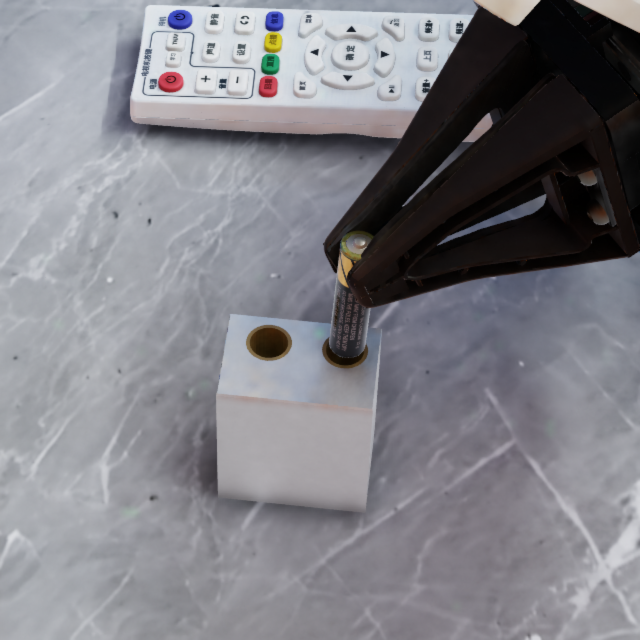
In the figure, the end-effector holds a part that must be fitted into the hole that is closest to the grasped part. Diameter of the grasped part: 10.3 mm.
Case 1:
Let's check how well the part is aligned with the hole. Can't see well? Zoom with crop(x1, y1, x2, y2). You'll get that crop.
crop(280, 270, 400, 390)
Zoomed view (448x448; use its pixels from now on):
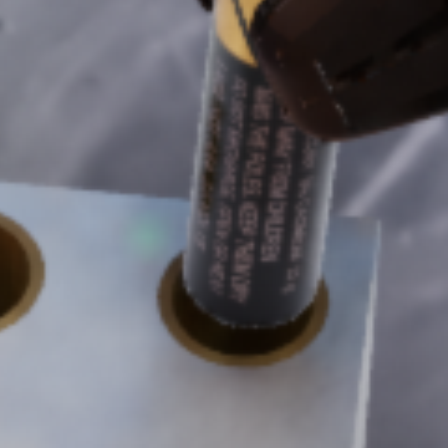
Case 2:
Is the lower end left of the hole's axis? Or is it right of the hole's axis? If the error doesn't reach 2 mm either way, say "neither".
neither
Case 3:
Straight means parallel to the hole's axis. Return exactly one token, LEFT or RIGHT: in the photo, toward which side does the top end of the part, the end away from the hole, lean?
RIGHT
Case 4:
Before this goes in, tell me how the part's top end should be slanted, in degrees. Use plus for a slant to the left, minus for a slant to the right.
+2.5°
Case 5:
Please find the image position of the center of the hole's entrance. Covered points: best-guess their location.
x=243, y=299
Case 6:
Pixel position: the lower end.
x=250, y=281
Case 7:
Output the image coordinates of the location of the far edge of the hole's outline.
x=246, y=243
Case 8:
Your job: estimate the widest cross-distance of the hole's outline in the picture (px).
144 px
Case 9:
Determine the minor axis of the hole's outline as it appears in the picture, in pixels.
113 px
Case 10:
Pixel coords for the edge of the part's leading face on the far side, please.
x=252, y=228
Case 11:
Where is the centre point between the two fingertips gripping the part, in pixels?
x=258, y=14
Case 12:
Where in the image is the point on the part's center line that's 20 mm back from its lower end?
x=271, y=111
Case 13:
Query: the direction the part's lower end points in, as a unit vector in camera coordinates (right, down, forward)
[-0.07, 0.64, 0.77]
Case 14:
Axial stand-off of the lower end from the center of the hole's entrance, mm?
2.4 mm
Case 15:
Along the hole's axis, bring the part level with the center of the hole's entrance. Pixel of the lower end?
x=248, y=300
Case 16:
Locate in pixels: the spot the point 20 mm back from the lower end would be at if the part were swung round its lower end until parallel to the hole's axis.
x=259, y=113
